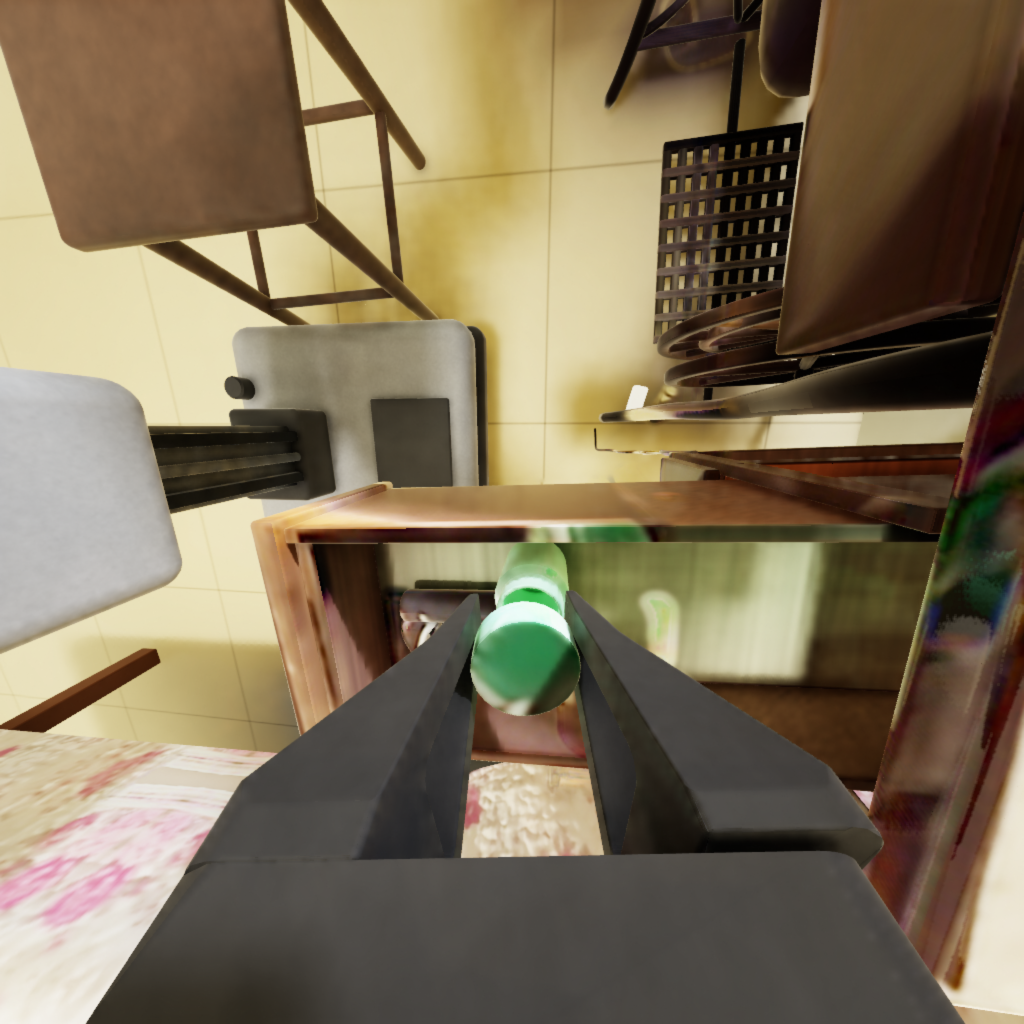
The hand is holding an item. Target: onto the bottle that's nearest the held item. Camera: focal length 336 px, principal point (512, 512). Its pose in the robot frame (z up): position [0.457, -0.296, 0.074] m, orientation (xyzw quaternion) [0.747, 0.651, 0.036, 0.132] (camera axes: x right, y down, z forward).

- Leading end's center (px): (524, 645)
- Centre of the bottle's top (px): (529, 616)
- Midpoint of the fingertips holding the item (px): (522, 606)
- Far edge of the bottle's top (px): (525, 646)
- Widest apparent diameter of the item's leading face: 99 px
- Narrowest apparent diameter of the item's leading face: 87 px
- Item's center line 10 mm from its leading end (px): (525, 668)
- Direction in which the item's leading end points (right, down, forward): [0.00, -0.23, 0.97]
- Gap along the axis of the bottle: 21.4 mm
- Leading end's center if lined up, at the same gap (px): (524, 655)
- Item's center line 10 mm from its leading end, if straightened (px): (521, 669)
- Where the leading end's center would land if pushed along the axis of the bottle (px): (529, 608)
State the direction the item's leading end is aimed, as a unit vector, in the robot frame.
[0.00, -0.12, -0.99]
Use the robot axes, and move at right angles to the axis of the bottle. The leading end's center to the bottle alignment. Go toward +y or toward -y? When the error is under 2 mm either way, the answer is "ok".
ok
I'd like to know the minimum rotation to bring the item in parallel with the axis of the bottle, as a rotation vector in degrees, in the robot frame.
[7, 0, 0]
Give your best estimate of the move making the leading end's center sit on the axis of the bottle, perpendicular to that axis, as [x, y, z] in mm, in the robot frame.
[3.3, -0.4, 0.0]
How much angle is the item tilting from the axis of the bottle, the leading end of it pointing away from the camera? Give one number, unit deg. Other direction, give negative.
2
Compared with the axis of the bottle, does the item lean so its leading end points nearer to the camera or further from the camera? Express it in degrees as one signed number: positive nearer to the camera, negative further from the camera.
-2
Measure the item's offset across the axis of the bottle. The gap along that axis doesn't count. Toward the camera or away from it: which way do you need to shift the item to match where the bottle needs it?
Away
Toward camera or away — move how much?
3.3 mm away from the camera.
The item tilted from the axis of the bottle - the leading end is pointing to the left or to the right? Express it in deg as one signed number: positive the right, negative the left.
-7
